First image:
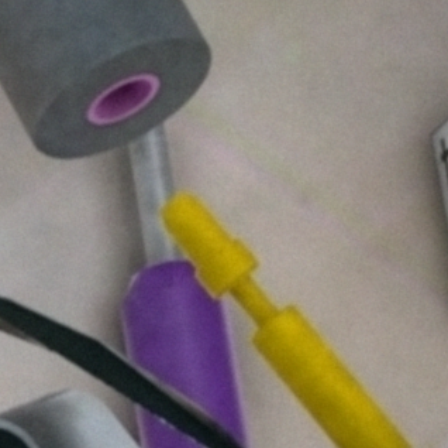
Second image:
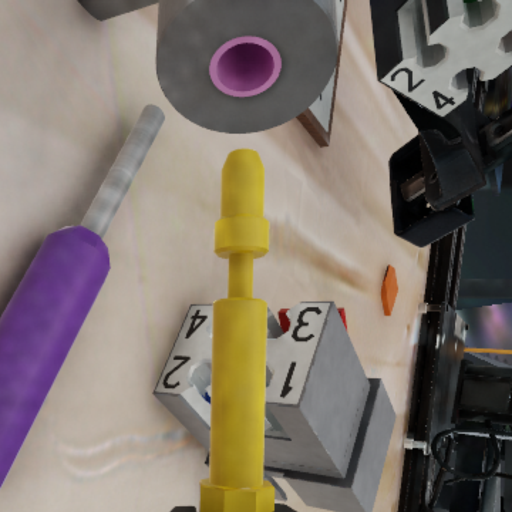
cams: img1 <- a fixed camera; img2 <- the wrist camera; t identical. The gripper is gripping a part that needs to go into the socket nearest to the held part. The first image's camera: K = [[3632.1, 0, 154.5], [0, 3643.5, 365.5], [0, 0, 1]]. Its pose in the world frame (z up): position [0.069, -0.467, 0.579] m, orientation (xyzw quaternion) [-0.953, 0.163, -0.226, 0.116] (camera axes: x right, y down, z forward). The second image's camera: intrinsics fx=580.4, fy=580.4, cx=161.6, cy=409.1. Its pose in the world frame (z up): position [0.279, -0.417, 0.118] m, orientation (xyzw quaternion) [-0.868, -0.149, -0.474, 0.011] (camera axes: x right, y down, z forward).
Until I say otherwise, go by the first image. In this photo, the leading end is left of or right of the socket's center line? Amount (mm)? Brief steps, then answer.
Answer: Leading end at (171, 200), socket at (123, 99)
Gap along the axis ≈ 20.6 mm
Pushed straight in, it lands at (115, 100)
Its miss has a component of 7.6 px left
Scale that way ≈ 6.02 px/mm
Offset = 7.6 / 6.02 = 1.3 mm
=> left, 1.3 mm

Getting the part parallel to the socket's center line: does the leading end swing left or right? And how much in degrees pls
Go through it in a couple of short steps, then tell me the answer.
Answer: Leading end at (171, 200)
30 mm back along its center line: (287, 341)
If it were straight, that would be at (254, 350)
The difference has a component of 33.1 px right
At about 6.16 px/mm, that's 33.1 / 6.16 = 5.4 mm
Its back end leans asin(5.4 / 30) = 10° that way, so its leading end points left
=> right, 10°

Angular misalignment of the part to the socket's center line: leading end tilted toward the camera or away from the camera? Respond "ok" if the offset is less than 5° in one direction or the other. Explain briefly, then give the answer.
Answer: If it were straight, the part would be seen about 67° from end-on
It's seen about 84° from end-on
Its back end leans 84 - 67 = 17° away from the camera, so its leading end points toward the camera
=> toward

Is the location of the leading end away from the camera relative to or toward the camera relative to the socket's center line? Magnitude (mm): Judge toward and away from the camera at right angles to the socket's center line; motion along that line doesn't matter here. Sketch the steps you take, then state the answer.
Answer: The first image: leading end at (171, 200), socket at (123, 99)
The second image: leading end at (243, 153), socket at (245, 68)
Let g be the gap along the axis, d the offset away from the first image's camera, and s the offset to the right in the first image
s ≈ -1.3 mm
In the first image it looks 18.3 mm out along the axis: 0.91 g + 0.42 d = 18.3
In the second image it looks -0.4 mm across the axis (right is positive): -0.58 d + 0.81 s = -0.4
Solving: g = 20.6 mm, d = -1.1 mm
=> toward, 1.1 mm
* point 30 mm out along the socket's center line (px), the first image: (205, 245)
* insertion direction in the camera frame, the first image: [-0.45, -0.82, 0.36]
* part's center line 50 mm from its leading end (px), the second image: (237, 438)
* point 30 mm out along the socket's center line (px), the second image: (245, 205)
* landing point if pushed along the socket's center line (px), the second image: (243, 60)
